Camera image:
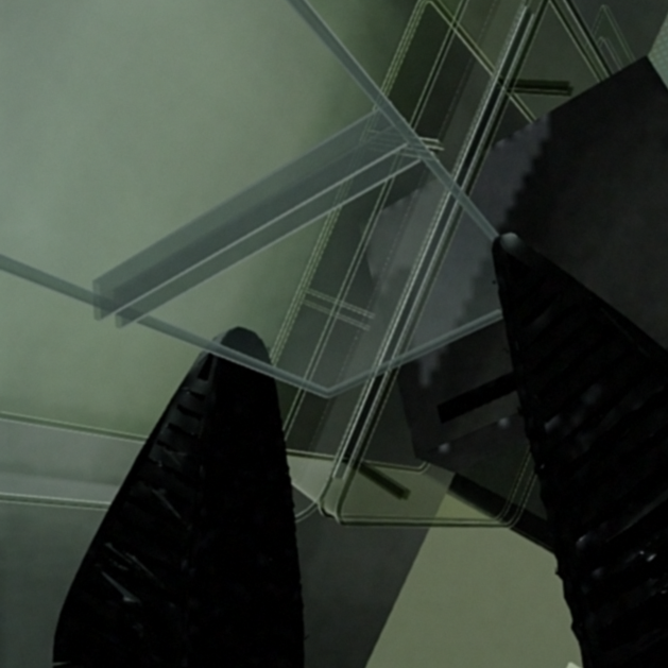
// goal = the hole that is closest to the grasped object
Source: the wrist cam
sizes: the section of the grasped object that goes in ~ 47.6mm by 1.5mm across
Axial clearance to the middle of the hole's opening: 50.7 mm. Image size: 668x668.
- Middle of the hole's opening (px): (525, 375)
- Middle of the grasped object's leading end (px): (430, 347)
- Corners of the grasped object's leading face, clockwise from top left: (326, 392), (544, 290), (547, 297), (328, 398)
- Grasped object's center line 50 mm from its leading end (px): (264, 238)
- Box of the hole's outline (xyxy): [436, 324, 624, 423]
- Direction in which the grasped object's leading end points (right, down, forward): [0.45, 0.32, 0.83]
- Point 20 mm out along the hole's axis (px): (493, 351)
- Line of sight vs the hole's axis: 27°
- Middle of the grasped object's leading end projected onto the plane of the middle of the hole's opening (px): (527, 412)
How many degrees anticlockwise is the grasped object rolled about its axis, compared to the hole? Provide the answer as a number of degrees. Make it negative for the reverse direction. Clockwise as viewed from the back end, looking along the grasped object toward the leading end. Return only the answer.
0
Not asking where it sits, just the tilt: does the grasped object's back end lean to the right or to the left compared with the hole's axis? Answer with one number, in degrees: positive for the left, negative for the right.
-3
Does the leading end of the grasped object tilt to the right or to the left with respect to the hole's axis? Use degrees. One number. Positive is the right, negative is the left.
-3
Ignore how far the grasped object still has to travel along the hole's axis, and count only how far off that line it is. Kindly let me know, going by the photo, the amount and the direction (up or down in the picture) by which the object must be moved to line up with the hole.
Up, 9.5 mm
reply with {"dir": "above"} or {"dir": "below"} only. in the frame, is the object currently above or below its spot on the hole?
{"dir": "below"}
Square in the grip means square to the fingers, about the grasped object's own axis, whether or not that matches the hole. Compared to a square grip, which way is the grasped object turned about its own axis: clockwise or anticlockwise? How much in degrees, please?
Anticlockwise, 9°
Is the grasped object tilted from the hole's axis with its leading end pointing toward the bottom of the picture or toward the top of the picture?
Up
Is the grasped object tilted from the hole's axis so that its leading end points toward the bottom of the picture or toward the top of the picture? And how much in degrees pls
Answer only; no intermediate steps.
Up, 3°
